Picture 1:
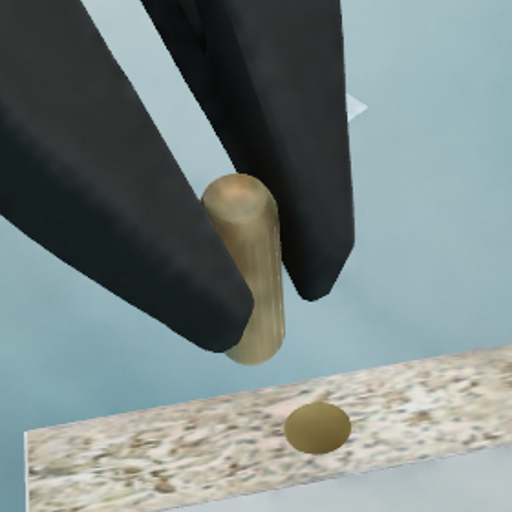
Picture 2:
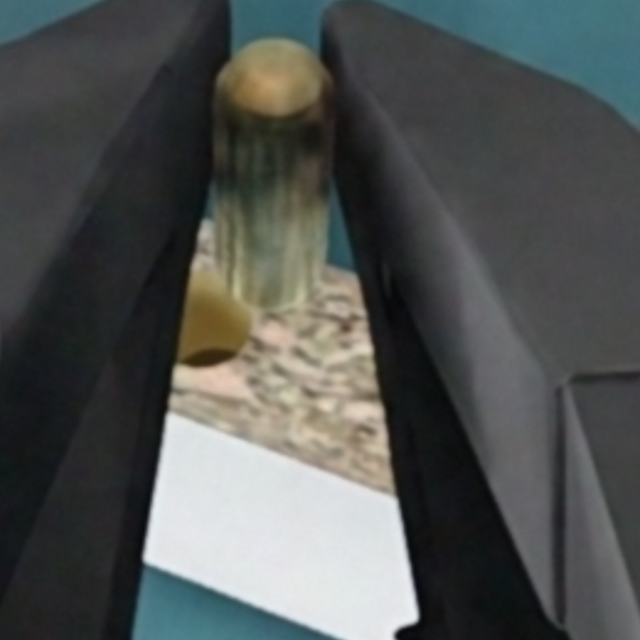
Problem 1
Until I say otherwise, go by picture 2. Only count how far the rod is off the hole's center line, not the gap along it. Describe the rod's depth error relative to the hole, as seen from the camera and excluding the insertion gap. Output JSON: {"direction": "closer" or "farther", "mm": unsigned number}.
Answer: {"direction": "closer", "mm": 4}

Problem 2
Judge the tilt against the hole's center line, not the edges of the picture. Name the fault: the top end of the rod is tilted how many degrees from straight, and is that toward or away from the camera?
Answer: 8 degrees away from the camera

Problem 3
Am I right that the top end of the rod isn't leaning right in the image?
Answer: No

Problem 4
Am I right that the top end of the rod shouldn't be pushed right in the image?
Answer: Yes

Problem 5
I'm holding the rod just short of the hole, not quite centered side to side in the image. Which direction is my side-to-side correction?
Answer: Leftward.

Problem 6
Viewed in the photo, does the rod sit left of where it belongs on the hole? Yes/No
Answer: No
